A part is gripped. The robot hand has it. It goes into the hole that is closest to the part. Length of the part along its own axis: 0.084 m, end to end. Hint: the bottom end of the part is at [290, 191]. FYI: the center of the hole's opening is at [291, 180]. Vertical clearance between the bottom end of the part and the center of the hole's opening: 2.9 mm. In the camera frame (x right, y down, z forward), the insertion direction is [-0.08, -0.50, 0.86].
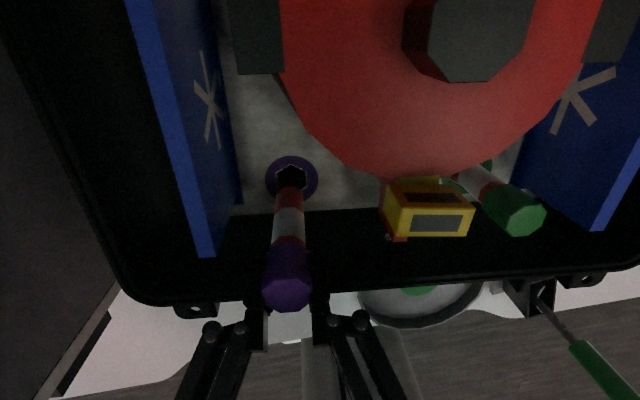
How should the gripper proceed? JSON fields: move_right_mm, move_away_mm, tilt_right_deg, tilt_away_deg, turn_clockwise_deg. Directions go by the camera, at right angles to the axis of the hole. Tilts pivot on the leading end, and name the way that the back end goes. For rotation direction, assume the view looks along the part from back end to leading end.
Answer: {"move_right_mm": 0.8, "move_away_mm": -5.7, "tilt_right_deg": 1, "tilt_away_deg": 0, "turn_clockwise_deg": 0}
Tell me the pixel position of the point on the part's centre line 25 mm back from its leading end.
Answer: [289, 212]
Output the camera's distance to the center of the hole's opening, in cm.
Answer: 18.5 cm
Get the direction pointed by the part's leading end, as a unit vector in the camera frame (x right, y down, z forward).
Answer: [-0.07, -0.50, 0.86]
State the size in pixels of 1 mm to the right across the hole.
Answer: 1.6
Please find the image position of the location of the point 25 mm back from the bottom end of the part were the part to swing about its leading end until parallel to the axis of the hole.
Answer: [290, 212]
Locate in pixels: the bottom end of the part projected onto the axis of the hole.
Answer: [291, 182]
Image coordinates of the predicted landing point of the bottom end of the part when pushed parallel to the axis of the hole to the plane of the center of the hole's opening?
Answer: [290, 189]
